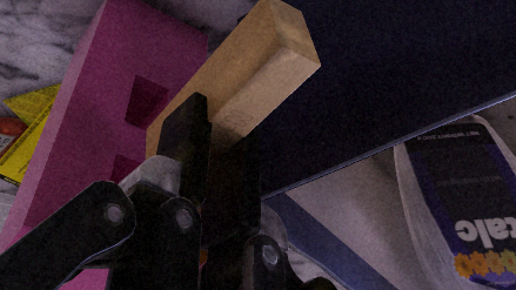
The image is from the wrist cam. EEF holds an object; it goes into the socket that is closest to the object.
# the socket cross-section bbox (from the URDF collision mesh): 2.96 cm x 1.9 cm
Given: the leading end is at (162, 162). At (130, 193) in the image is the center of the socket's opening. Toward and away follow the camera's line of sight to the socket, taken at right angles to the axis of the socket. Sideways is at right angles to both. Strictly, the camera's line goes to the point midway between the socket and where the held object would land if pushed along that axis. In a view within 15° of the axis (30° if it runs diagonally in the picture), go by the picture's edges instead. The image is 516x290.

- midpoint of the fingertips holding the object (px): (210, 122)
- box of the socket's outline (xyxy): [99, 153, 157, 238]
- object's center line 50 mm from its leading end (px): (241, 79)
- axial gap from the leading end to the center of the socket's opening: 21.9 mm
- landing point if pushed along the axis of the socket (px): (136, 189)
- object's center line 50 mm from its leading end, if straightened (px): (237, 84)
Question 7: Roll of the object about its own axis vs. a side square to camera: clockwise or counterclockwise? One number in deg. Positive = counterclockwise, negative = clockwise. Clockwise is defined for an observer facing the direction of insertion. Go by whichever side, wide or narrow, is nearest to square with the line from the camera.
35
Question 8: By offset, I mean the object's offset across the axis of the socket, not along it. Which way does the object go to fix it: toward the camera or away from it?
Toward the camera, 3.4 mm.
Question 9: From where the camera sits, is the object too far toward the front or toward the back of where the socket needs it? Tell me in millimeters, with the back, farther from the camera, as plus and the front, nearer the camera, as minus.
+3.4 mm
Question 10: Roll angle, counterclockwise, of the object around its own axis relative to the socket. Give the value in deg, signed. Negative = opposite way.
6
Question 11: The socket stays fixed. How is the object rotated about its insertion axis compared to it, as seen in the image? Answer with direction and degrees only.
counterclockwise 6 degrees
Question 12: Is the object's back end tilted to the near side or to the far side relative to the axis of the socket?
far side
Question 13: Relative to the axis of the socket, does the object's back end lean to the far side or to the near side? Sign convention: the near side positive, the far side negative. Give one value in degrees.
-4
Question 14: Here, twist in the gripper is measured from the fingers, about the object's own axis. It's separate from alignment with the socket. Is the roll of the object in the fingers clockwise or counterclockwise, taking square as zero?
counterclockwise
